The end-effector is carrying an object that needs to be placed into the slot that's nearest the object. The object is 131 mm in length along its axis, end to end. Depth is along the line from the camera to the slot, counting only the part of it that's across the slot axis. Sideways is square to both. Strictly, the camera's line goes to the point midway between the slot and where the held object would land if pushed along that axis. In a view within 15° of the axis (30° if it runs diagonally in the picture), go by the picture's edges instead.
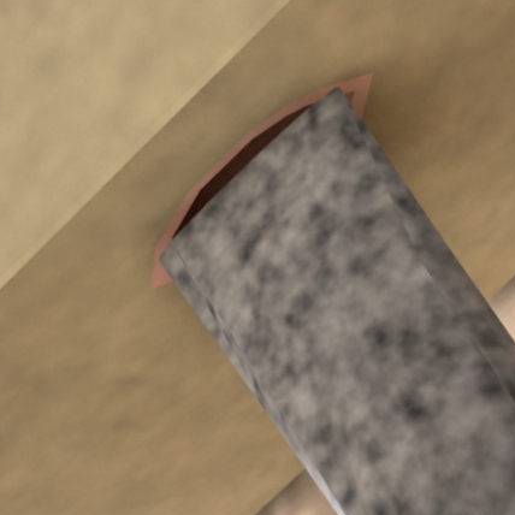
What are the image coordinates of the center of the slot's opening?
(259, 182)
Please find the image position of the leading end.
(246, 173)
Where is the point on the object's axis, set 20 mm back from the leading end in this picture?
(355, 330)
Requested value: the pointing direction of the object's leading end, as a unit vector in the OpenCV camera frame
[-0.47, -0.64, 0.60]
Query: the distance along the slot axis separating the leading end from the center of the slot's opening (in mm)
1.8
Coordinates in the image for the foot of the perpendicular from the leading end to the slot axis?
(269, 195)
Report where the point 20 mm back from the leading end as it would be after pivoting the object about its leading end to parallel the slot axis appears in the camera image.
(361, 330)
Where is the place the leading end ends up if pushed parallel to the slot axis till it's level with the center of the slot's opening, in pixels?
(236, 160)
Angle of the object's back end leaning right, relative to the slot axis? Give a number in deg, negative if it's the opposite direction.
-1.0
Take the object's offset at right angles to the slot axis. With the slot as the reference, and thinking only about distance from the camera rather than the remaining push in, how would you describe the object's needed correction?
Further from the camera
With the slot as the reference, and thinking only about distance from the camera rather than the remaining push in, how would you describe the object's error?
Closer to the camera than the target
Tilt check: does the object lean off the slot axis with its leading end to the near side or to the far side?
Far side
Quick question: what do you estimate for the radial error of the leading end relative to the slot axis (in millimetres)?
5.7
